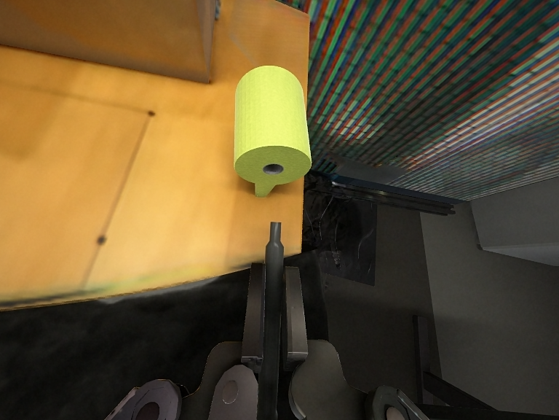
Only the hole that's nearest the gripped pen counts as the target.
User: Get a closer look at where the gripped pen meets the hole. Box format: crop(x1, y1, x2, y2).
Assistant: crop(200, 150, 350, 300)
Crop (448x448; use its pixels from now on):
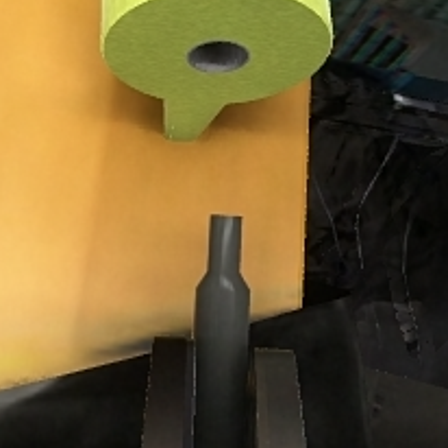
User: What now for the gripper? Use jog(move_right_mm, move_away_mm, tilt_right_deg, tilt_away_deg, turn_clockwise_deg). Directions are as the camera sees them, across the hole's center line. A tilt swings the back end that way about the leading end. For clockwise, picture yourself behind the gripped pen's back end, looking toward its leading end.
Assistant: jog(0.0, -2.6, 6, -11, 0)
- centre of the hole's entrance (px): (218, 57)
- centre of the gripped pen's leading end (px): (226, 215)
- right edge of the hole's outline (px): (248, 56)
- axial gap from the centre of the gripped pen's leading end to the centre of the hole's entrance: 30 mm
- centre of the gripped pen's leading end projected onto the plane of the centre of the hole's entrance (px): (218, 64)
